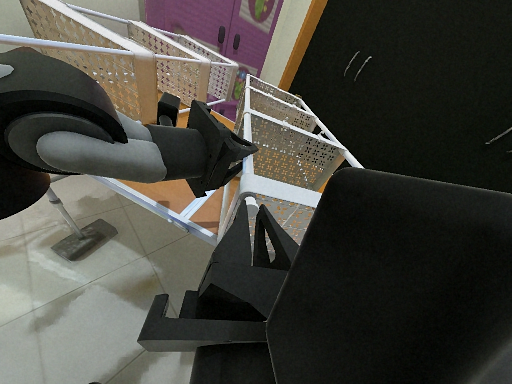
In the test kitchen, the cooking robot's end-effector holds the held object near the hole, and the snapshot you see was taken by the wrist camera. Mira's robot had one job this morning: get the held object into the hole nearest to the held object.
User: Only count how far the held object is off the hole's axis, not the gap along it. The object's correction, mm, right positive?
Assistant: -2 mm
